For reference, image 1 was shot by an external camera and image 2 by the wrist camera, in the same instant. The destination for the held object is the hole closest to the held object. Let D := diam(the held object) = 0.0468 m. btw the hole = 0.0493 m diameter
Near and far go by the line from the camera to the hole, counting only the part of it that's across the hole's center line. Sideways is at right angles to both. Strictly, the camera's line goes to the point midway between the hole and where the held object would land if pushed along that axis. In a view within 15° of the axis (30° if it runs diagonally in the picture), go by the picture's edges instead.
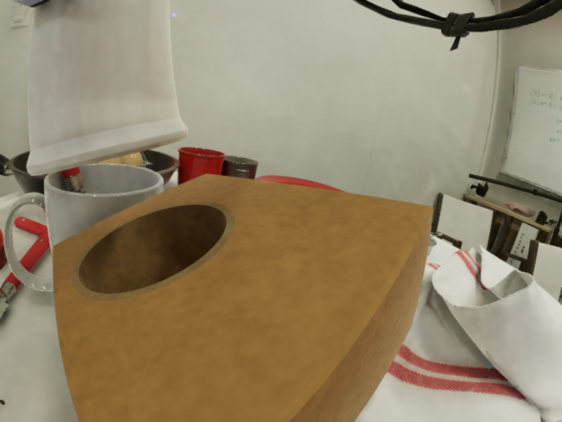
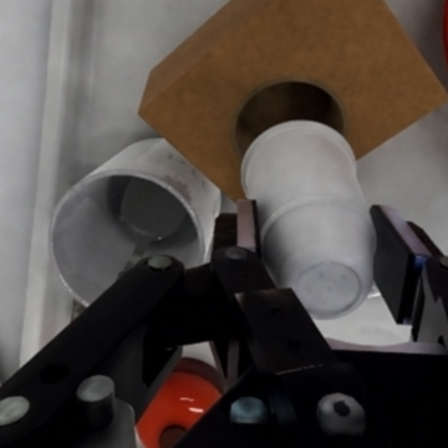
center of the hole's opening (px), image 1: (148, 239)
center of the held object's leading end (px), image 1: (107, 151)
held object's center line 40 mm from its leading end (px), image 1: (100, 12)
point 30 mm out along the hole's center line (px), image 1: (115, 142)
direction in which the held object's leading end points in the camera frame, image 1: [0.04, 0.92, 0.38]
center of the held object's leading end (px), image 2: (297, 172)
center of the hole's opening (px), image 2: (289, 131)
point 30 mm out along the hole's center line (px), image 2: (297, 168)
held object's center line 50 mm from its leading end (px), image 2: (315, 243)
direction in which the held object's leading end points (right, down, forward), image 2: [0.02, -0.44, 0.90]
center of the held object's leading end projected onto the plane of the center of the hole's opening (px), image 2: (289, 137)
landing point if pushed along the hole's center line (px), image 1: (139, 242)
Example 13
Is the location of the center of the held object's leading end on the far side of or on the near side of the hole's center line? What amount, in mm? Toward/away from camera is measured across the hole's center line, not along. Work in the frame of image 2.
far side, 3.1 mm
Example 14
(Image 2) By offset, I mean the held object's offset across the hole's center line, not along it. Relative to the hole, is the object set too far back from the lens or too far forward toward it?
Too far back from the lens, 3.1 mm.
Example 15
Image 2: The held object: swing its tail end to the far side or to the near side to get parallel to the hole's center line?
far side
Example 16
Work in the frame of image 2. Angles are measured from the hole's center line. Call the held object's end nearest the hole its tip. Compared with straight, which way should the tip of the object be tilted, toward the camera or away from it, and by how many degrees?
Toward the camera, 7°
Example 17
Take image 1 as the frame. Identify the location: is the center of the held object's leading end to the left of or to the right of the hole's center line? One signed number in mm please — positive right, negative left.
-3.0
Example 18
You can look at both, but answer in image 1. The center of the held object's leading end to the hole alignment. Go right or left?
right
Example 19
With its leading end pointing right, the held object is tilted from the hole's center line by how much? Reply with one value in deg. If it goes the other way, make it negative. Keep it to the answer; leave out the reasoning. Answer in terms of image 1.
-7
